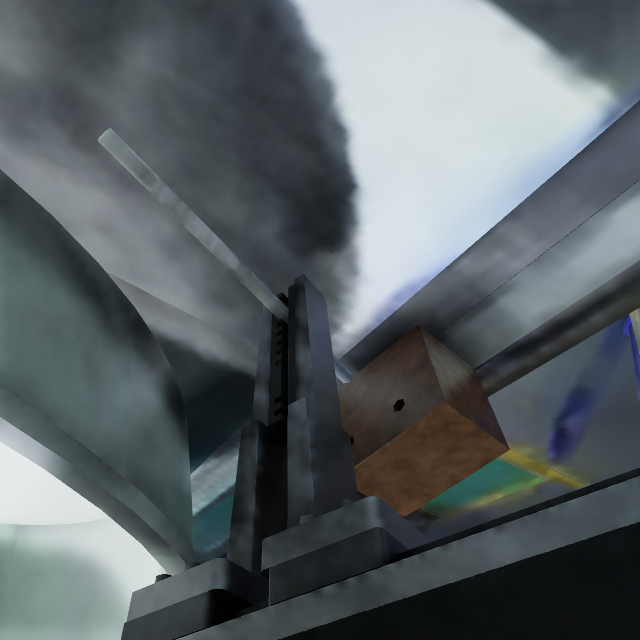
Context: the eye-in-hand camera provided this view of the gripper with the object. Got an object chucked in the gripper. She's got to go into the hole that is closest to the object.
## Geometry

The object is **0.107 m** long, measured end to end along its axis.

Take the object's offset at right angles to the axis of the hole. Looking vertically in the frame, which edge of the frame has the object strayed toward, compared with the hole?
The bottom edge

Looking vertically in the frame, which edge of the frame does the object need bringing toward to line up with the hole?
The top edge

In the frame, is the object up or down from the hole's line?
It's down from the line in the frame.

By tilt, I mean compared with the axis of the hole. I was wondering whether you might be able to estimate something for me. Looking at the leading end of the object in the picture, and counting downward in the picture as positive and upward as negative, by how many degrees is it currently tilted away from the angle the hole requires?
+8°

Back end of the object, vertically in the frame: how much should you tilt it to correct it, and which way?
8°, down

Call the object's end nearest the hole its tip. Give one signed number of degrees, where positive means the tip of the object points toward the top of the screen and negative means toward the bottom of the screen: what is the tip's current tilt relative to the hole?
-8

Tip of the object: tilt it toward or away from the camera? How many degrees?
Toward, 7°

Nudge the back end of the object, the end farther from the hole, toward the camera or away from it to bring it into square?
Away from it

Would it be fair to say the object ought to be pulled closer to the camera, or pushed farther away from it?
pulled

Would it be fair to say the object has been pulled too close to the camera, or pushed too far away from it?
pushed
